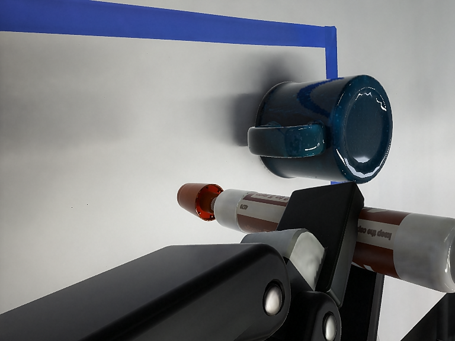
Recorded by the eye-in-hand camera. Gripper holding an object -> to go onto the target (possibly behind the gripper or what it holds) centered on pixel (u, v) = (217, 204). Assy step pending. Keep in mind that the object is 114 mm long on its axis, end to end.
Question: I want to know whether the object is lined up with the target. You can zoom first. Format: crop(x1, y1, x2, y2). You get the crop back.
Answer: crop(170, 150, 300, 280)
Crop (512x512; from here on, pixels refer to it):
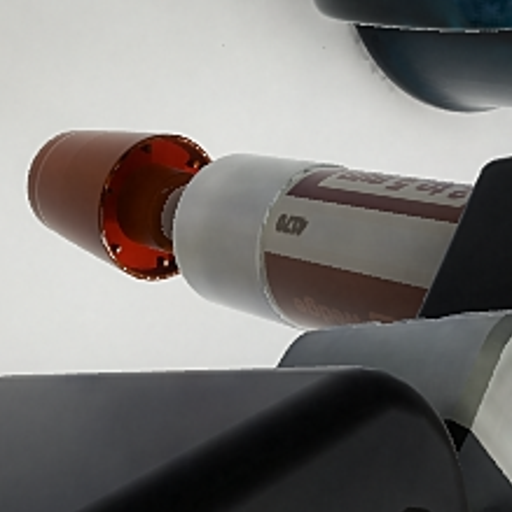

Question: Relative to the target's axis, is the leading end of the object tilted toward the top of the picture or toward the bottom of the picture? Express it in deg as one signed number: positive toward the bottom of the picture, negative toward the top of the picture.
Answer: +2

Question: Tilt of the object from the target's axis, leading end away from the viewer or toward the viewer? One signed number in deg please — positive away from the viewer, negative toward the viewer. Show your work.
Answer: Leading end at (236, 229)
30 mm back along its center line: (412, 266)
If it were straight, that would be at (422, 282)
The difference has a component of 13.4 px toward the viewer
At about 7.02 px/mm, that's 13.4 / 7.02 = 1.9 mm
Its back end leans asin(1.9 / 30) = 4° that way, so its leading end points away from the viewer
Answer: +4

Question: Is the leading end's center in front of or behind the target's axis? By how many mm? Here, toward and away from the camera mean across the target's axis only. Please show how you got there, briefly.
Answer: Leading end at (236, 229), target at (187, 214)
Gap along the axis ≈ 10.3 mm
Pushed straight on, it lands at (185, 214)
Its miss has a component of 2.2 px toward the viewer
Scale that way ≈ 6.48 px/mm
Offset = 2.2 / 6.48 = 0.3 mm
Answer: In front, 0.3 mm

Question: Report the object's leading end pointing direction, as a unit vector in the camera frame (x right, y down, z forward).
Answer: [-0.57, -0.03, 0.82]

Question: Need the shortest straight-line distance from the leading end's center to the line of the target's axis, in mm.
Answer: 0.3 mm
